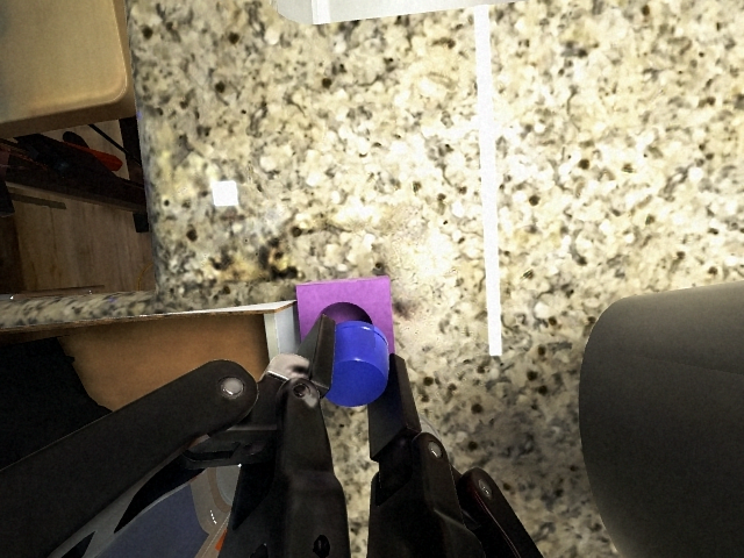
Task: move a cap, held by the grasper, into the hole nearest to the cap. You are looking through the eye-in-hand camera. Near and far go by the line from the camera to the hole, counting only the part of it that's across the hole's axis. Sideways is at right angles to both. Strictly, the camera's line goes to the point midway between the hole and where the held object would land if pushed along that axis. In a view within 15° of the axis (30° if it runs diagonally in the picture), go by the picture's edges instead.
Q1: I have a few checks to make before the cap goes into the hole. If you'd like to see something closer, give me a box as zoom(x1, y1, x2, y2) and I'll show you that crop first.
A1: zoom(270, 260, 430, 420)
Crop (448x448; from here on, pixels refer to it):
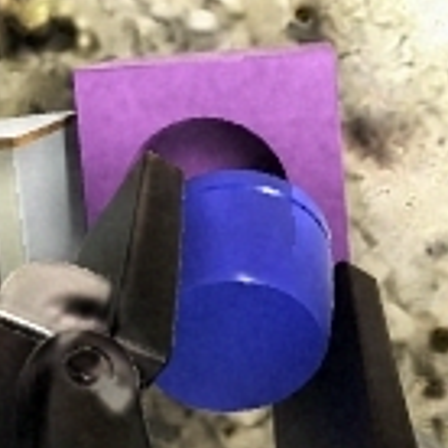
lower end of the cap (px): [234, 245]
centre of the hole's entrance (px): [205, 201]
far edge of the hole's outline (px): [173, 277]
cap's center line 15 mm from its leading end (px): [233, 314]
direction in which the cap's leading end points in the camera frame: [-0.06, -0.43, 0.90]
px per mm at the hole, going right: 5.2
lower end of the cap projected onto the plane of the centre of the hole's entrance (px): [245, 211]
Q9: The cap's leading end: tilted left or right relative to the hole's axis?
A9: left
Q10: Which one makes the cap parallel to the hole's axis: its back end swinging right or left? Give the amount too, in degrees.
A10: 13° left
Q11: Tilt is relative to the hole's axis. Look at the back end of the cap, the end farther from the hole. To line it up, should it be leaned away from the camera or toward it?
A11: Toward it
